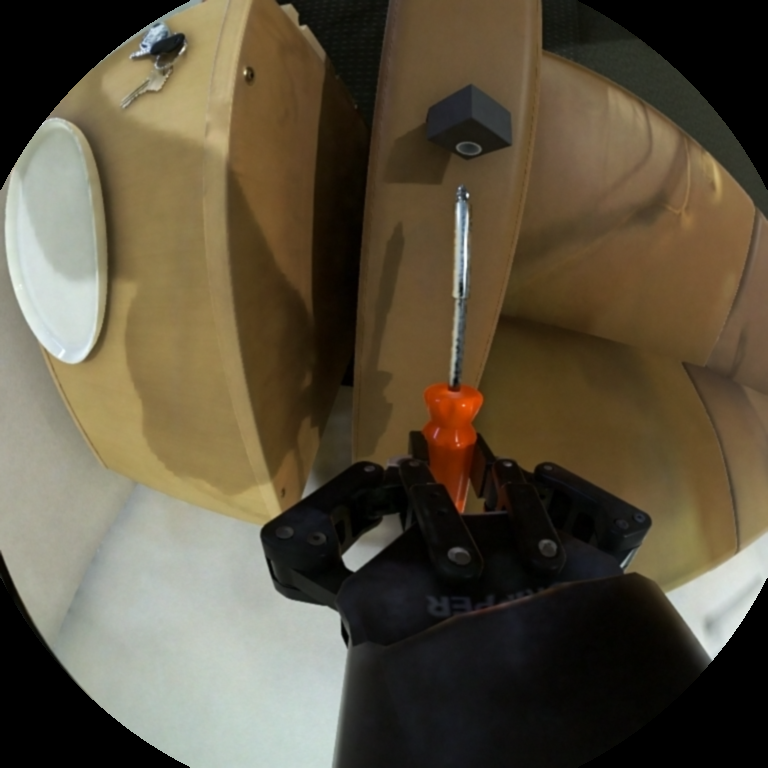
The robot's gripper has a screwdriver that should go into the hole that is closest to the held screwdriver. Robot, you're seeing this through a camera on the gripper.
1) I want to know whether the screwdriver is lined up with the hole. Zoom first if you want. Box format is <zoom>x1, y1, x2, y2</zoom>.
<zoom>360, 100, 510, 250</zoom>
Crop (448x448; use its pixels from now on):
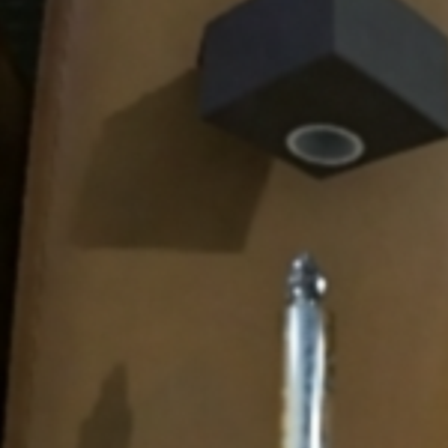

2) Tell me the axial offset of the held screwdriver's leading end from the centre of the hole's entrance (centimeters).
2.44 cm

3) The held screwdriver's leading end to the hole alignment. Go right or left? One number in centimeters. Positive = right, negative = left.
0.28

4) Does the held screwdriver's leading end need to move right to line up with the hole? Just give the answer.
yes

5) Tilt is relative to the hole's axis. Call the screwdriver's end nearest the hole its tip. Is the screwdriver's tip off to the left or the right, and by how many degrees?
The left, 3°

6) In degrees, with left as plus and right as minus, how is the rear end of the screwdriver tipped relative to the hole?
-3°

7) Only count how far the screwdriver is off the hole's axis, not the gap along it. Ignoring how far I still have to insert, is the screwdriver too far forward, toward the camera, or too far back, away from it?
It's too far forward.

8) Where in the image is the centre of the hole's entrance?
(325, 145)

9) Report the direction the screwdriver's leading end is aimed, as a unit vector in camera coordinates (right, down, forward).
[0.02, -0.95, -0.30]

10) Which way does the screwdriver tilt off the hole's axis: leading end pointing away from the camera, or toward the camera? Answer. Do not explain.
toward

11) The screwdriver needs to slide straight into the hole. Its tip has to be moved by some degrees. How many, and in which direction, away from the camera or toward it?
4 degrees, away from the camera.

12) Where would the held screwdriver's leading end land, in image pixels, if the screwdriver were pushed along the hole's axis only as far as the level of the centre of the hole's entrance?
(309, 134)

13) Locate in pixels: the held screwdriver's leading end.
(304, 251)

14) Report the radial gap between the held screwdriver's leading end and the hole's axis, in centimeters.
0.43 cm
